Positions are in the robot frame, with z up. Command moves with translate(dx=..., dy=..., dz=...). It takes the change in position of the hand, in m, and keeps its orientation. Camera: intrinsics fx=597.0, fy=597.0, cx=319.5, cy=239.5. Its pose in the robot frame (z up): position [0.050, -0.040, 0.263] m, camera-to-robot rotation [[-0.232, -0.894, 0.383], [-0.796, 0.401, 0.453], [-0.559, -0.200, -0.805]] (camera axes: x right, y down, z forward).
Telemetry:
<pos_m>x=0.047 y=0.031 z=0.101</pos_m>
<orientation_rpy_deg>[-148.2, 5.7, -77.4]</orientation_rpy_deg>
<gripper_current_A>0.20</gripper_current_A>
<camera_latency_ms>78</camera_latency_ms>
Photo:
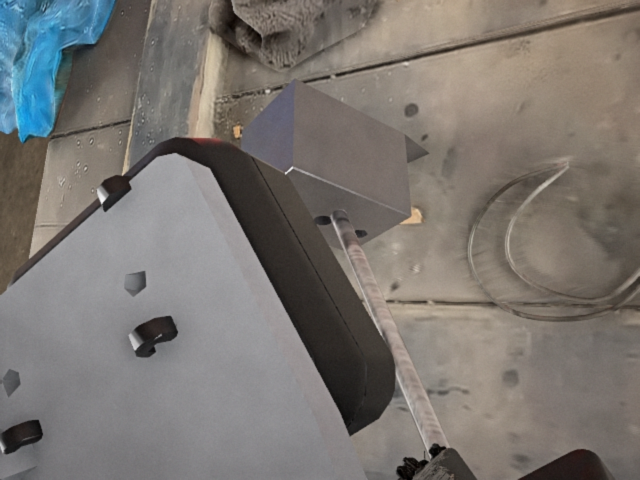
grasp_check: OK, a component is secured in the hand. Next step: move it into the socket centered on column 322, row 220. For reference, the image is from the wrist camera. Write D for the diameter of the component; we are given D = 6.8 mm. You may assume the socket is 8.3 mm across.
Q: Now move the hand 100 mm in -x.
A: translate(dx=-0.100, dy=0.000, dz=0.000)

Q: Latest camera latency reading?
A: 78 ms
